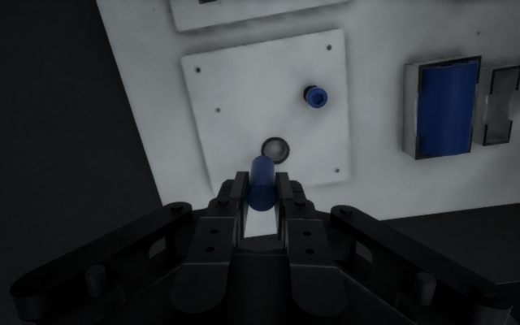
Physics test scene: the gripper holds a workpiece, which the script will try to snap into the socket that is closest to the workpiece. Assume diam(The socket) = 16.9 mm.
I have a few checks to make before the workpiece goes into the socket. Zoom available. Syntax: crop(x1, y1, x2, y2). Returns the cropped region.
crop(220, 120, 320, 220)
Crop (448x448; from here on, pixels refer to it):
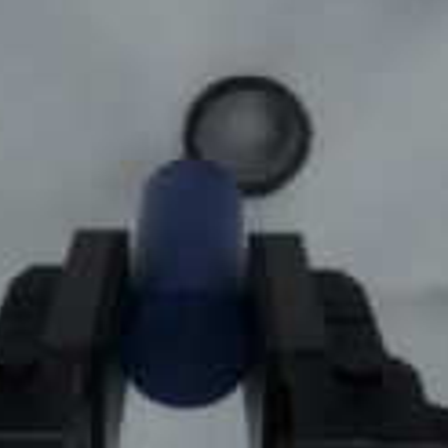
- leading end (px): (191, 204)
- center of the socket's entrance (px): (247, 138)
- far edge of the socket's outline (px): (249, 185)
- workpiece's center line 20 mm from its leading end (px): (189, 253)
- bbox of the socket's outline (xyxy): [197, 90, 297, 185]
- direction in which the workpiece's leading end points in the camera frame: [0.03, -0.34, 0.94]
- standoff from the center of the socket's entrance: 19 mm
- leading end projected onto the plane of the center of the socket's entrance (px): (191, 163)
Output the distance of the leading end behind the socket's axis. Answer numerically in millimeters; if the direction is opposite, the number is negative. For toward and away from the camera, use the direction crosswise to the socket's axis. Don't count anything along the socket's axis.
4
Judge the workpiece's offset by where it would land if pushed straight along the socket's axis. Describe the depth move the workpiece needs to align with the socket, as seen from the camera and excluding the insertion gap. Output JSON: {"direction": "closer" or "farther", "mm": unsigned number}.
{"direction": "closer", "mm": 4}
